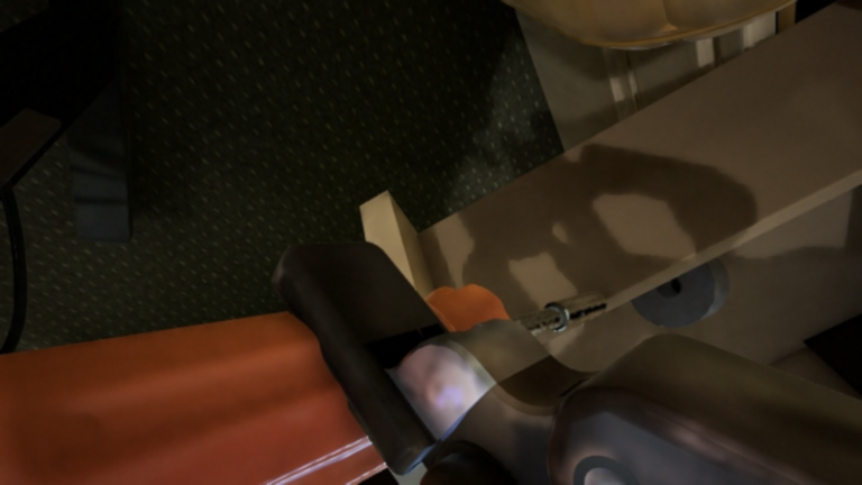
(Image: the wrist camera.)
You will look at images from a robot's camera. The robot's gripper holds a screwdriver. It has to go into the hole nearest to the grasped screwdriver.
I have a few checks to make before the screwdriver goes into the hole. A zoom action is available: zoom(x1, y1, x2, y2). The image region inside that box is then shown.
zoom(560, 210, 720, 370)
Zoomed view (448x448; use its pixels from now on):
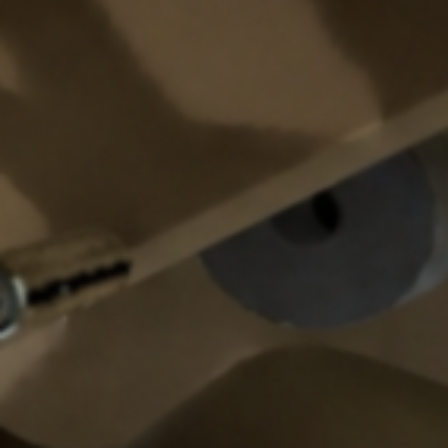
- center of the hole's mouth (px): (303, 214)
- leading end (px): (125, 251)
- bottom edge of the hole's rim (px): (304, 246)
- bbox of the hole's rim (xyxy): [269, 181, 339, 246]
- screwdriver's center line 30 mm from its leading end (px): (39, 279)
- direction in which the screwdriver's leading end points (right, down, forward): [0.63, -0.02, 0.77]
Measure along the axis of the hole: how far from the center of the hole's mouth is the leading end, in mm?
Unclear from nearly end-on: roughly 80 to 111 mm. A side view would help.
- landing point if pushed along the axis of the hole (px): (311, 211)
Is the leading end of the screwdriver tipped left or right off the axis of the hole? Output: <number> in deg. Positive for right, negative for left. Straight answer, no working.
-1
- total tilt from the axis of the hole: 2 degrees
